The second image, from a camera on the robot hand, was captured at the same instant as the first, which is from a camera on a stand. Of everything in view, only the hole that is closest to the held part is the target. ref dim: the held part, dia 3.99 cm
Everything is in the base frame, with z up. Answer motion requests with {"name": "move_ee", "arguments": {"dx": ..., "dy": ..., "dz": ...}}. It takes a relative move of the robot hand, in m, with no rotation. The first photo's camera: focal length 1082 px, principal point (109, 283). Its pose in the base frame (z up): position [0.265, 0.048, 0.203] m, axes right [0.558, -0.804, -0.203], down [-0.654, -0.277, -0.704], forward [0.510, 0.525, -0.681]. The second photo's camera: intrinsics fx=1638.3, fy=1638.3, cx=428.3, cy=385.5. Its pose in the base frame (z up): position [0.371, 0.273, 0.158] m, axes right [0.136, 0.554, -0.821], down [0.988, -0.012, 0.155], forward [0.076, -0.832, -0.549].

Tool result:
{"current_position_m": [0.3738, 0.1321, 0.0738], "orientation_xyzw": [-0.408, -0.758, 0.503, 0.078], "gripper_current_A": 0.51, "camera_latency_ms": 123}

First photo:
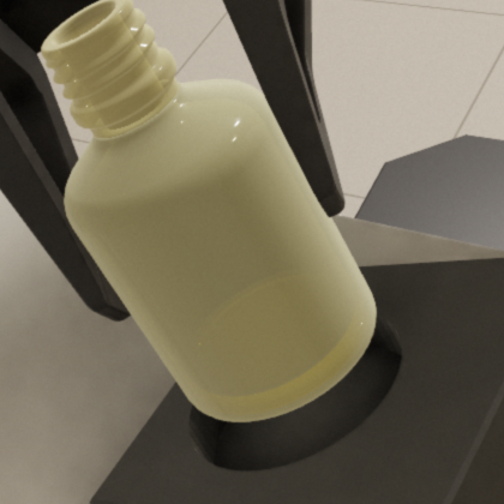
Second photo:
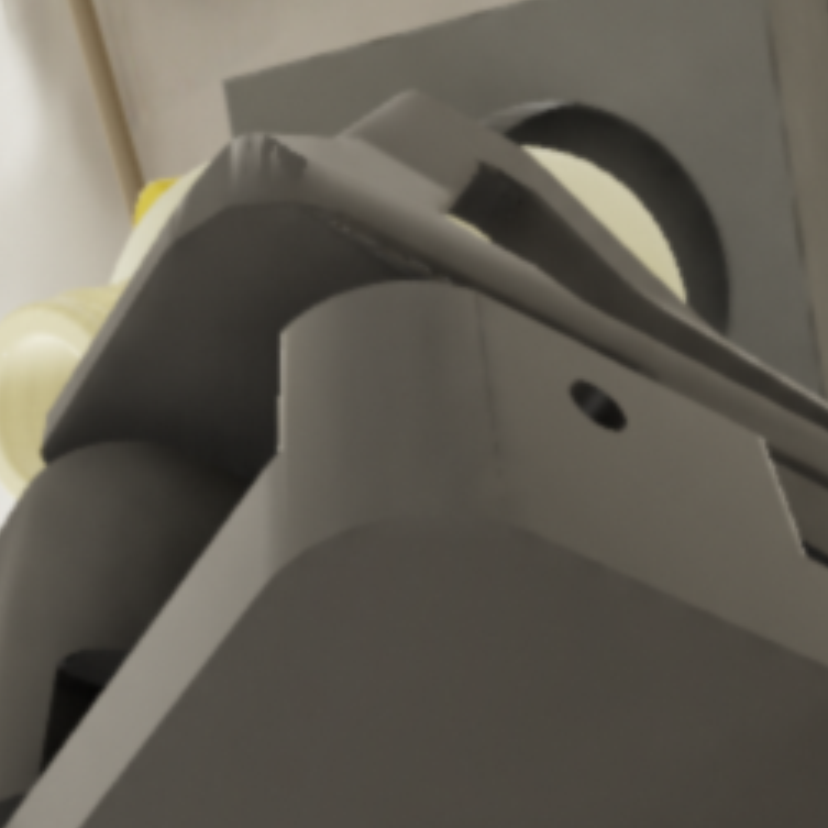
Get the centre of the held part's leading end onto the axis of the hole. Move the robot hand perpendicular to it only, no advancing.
{"name": "move_ee", "arguments": {"dx": -0.0030, "dy": -0.0007, "dz": 0.0003}}
